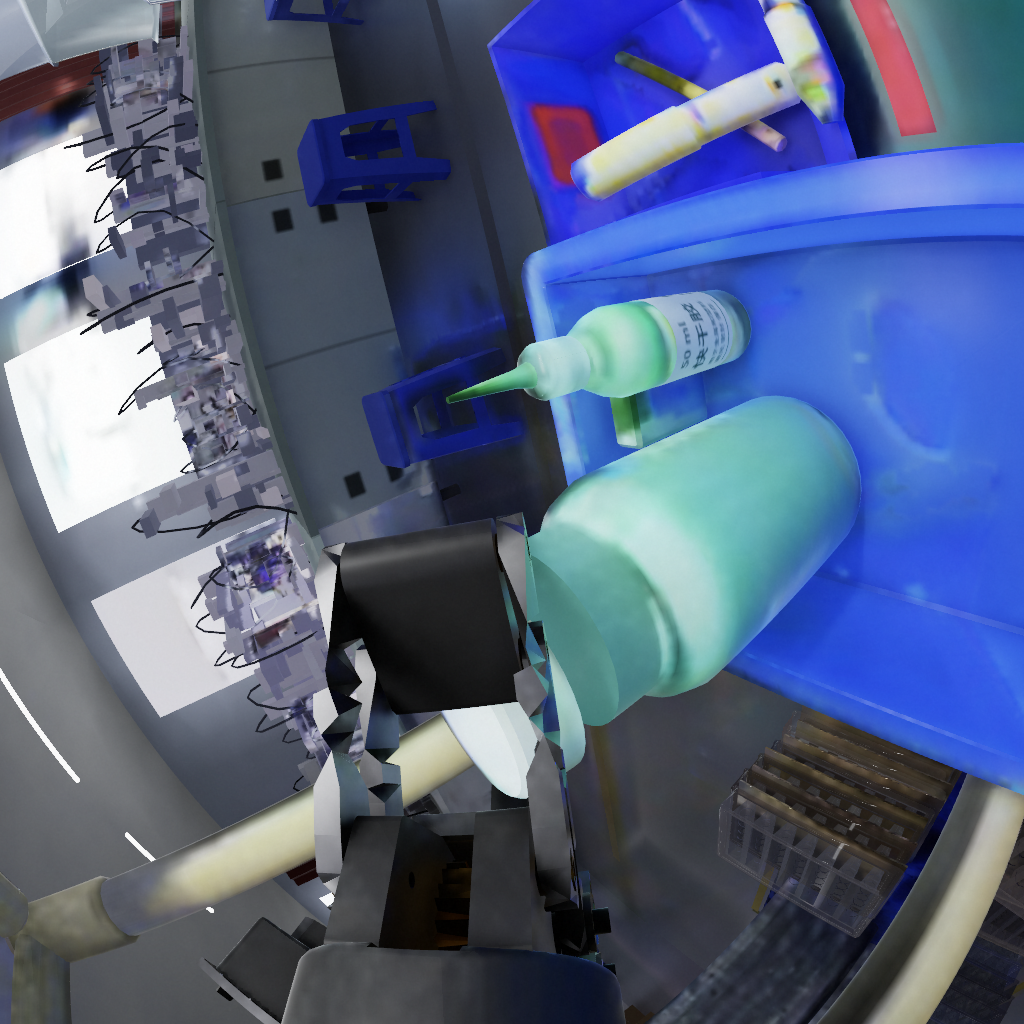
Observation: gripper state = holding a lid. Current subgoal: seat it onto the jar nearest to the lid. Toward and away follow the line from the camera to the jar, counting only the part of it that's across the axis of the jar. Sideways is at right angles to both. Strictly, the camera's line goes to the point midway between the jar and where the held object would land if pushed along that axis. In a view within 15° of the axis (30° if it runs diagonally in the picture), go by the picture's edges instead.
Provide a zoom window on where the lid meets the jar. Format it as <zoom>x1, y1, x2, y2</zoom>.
<zoom>330, 450, 730, 850</zoom>
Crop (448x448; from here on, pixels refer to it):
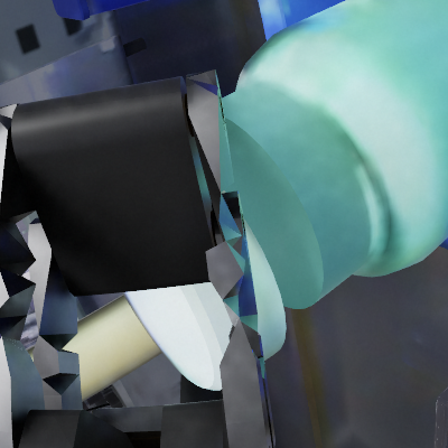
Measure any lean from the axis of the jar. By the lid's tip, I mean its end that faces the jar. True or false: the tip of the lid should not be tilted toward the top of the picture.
False
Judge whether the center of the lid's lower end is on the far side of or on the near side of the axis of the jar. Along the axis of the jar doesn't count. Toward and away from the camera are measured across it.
far side
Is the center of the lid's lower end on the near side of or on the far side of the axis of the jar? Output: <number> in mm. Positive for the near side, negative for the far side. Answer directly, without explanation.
-9.7
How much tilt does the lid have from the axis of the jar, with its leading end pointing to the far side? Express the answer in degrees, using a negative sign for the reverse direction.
1
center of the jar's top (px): (242, 214)
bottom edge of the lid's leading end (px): (267, 355)
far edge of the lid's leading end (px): (176, 269)
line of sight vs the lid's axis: 70°
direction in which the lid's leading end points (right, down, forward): [0.82, -0.34, 0.46]
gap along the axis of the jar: 11.2 mm
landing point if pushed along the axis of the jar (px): (238, 233)
